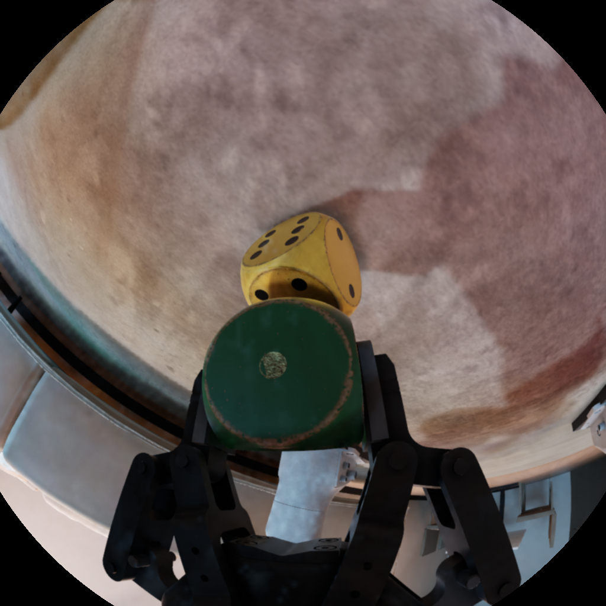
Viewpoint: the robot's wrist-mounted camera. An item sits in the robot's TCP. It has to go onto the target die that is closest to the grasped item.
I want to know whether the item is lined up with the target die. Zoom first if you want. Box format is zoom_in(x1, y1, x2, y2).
zoom_in(90, 220, 430, 560)
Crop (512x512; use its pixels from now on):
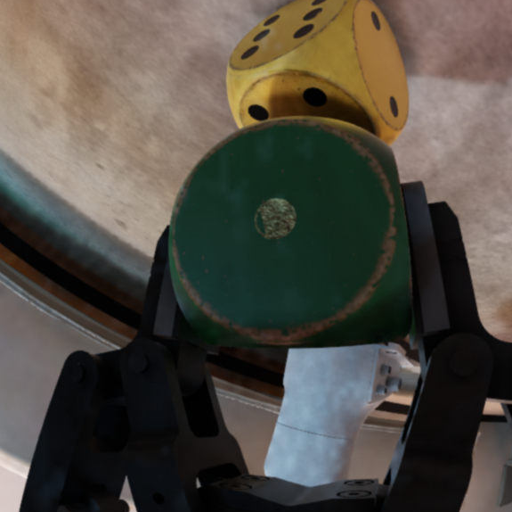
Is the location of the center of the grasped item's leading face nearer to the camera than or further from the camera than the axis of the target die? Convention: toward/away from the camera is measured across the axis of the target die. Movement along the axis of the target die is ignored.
Nearer
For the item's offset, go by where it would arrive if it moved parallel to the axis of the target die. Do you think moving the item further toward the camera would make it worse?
Yes
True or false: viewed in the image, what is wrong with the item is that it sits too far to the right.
True
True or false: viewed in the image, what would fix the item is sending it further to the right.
False
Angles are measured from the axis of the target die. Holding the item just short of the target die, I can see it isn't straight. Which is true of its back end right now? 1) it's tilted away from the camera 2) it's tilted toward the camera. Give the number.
1
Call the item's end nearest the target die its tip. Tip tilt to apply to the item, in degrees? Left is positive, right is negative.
-18.0°
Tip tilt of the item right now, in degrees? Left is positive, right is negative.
+18.0°
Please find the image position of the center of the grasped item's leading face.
[300, 162]
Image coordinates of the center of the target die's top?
[302, 129]
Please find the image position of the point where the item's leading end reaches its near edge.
[323, 113]
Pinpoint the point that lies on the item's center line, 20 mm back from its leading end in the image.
[301, 231]
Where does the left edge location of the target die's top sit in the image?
[231, 103]
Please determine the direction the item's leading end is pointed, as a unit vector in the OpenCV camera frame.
[-0.04, -0.84, 0.55]
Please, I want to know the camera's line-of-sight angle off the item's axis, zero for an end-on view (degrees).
62.5°
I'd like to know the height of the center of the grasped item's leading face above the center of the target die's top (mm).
14.2 mm
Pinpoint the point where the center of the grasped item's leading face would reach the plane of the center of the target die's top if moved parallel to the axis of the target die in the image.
[313, 126]
